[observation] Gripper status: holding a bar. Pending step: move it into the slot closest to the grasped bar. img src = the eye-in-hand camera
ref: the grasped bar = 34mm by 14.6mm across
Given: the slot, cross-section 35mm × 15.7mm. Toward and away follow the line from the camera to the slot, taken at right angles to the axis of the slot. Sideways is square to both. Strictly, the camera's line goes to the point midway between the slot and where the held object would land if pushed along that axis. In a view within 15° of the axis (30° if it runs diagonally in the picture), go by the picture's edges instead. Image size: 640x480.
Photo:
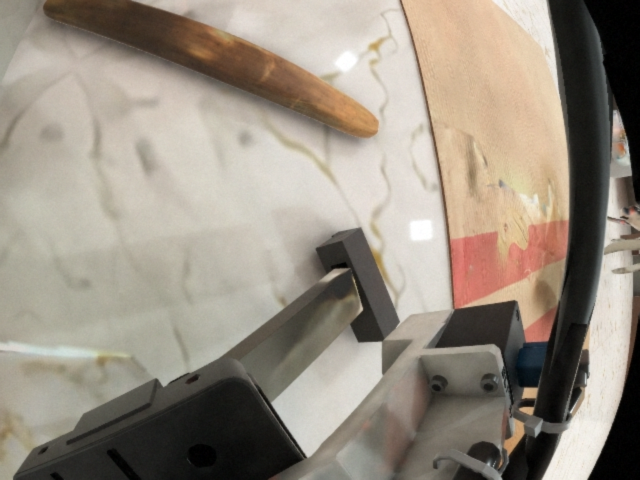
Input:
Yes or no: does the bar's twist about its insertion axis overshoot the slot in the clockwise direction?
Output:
Yes
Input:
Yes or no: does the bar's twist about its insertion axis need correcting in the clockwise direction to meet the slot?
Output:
No
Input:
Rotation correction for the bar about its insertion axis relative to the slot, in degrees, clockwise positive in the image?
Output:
-9
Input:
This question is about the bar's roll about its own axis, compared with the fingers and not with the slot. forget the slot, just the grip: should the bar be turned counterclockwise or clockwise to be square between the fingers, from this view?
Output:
counterclockwise
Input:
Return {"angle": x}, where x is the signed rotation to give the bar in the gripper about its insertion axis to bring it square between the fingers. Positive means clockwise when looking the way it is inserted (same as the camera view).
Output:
{"angle": -10}
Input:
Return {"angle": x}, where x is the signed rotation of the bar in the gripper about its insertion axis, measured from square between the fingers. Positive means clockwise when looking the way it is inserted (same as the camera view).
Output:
{"angle": 10}
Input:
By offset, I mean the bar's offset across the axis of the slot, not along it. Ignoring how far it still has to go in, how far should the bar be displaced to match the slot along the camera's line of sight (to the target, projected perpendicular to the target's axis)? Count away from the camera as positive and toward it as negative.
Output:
+11 mm
